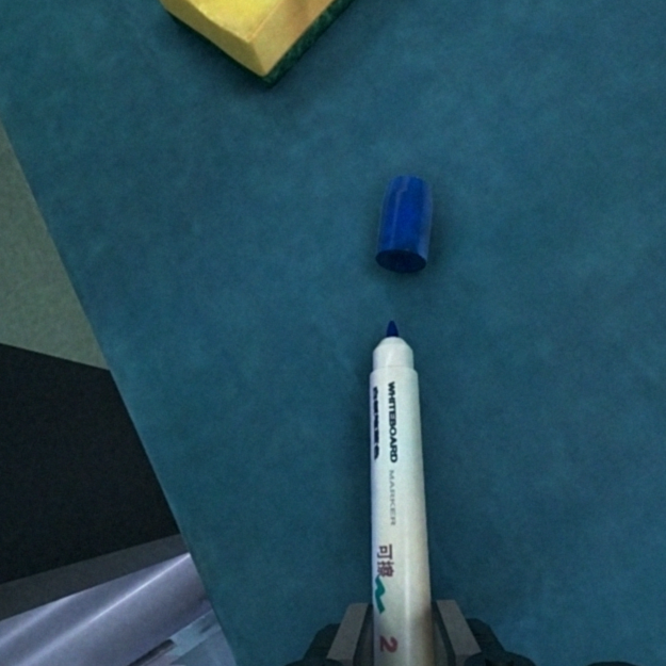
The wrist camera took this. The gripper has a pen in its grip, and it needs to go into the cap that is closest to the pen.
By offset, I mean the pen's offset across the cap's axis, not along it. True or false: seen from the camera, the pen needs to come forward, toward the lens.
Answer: False
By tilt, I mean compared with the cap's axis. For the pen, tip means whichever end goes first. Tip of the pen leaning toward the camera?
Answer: No
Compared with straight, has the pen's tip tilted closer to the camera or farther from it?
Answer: Farther from the camera.
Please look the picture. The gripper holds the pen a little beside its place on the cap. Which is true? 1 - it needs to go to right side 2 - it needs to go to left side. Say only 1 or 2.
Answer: 1
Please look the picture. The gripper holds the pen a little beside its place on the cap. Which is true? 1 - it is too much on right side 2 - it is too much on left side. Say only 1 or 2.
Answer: 2
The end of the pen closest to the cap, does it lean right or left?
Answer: It leans left.
